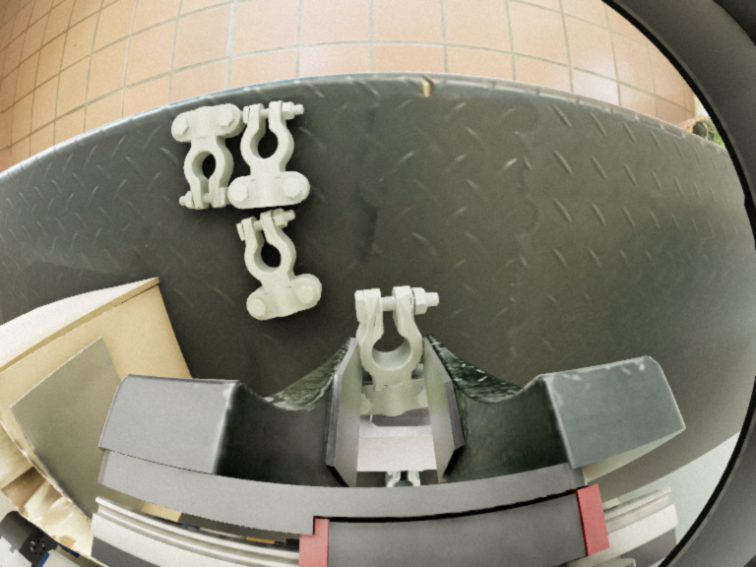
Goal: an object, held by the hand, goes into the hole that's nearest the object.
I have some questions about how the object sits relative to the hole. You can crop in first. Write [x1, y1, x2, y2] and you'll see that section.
[250, 190, 540, 480]
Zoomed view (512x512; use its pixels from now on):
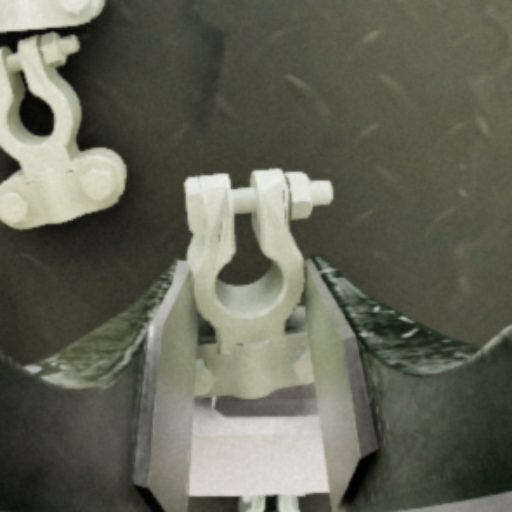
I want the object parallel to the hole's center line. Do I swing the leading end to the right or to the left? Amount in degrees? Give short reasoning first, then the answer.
Leading end at [250, 380]
50 mm back along its center line: [243, 221]
If it were straight, that would be at [262, 243]
The difference has a component of 22.9 px to the left
At about 4.32 px/mm, that's 22.9 / 4.32 = 5.3 mm
Its back end leans asin(5.3 / 50) = 6° that way, so its leading end points to the right
Answer: Left, 6°
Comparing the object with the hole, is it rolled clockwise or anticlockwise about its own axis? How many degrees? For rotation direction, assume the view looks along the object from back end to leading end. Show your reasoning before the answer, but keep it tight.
Across its leading end, its midline runs from [180, 388] to [318, 370]
Matched to the hole, that would run from [180, 383] to [320, 375]
So it's rolled about 6° anticlockwise
Answer: Anticlockwise, 6°
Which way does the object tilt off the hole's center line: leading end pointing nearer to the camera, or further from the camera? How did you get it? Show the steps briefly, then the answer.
If it were straight, the object would be seen about 38° from end-on
It's seen about 48° from end-on
Its back end leans 48 - 38 = 10° further from the camera, so its leading end points nearer to the camera
Answer: Nearer
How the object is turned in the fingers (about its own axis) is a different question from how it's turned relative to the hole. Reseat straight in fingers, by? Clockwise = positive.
+7°
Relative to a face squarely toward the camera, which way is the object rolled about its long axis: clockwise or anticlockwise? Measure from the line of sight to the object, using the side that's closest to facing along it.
Anticlockwise
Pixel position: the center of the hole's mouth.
[296, 390]
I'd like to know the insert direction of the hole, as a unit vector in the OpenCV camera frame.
[-0.02, 0.86, 0.52]
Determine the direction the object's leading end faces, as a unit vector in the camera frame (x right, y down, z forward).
[0.05, 0.94, 0.34]
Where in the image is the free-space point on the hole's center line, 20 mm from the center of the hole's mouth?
[305, 345]
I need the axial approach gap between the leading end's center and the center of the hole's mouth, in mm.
4.7 mm
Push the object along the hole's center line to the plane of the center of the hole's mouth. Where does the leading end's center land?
[249, 390]
